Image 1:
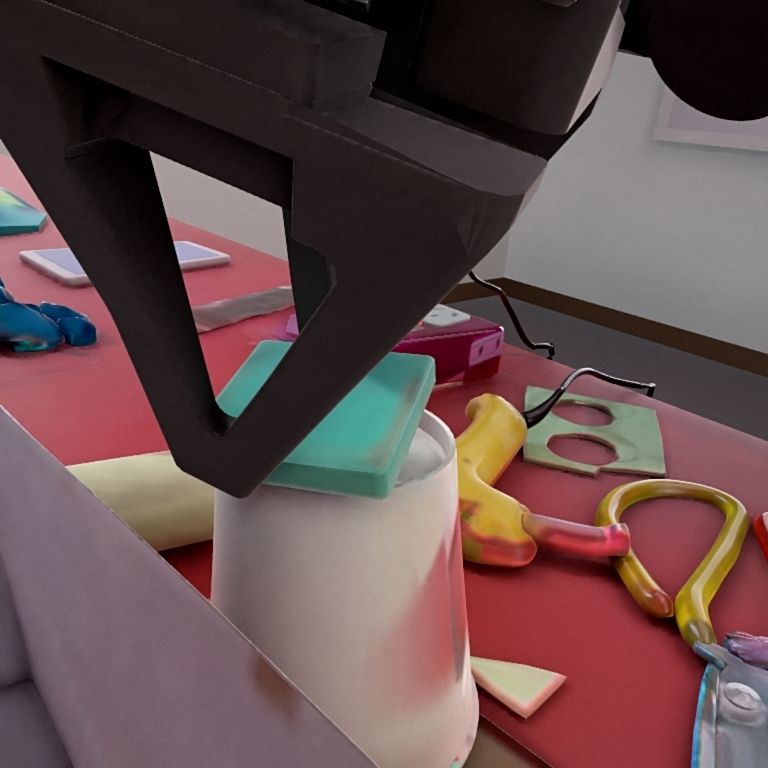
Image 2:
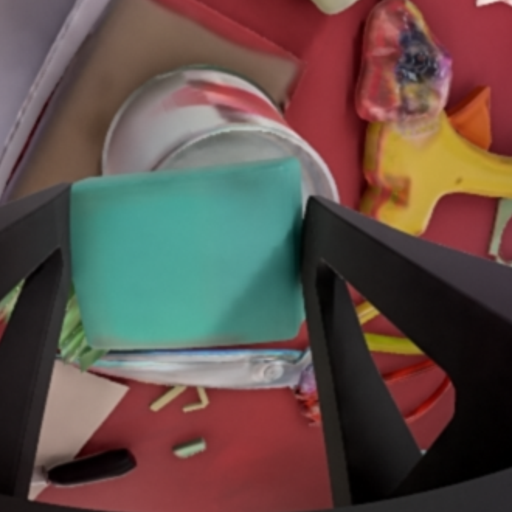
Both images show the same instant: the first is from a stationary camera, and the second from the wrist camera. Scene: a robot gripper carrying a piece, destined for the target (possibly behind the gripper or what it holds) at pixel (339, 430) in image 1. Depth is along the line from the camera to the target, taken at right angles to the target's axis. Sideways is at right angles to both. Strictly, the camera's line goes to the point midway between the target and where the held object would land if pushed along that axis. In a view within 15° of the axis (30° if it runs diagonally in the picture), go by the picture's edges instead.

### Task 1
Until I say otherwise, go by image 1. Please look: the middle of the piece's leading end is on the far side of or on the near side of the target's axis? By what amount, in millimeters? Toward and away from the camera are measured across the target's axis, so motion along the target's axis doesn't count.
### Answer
near side, 10.5 mm
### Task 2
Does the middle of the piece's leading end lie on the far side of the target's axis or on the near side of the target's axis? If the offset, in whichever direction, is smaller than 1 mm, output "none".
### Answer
near side
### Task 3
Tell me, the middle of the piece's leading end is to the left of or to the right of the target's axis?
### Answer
left
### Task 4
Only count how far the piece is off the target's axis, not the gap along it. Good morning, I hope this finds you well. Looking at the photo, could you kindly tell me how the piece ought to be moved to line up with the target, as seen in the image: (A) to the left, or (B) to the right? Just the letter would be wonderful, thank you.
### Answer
B
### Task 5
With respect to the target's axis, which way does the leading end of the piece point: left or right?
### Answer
right
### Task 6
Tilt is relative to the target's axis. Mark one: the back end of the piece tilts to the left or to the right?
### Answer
left
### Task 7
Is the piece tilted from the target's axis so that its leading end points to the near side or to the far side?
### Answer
far side
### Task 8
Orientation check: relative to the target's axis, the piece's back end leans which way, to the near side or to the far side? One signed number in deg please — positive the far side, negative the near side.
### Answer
-9
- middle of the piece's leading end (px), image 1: (325, 422)
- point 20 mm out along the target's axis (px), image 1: (344, 347)
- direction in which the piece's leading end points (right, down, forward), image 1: [-0.02, 0.86, 0.51]
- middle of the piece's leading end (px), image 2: (198, 256)
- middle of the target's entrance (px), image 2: (238, 237)
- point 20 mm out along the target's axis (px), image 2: (264, 276)
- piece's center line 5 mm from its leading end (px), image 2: (198, 266)
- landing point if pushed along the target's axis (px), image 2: (192, 243)
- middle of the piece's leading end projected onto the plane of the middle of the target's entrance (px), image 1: (324, 451)
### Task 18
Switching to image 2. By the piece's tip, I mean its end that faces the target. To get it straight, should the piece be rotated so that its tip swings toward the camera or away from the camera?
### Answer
Toward the camera
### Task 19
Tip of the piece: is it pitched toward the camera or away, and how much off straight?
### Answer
Away, 5°
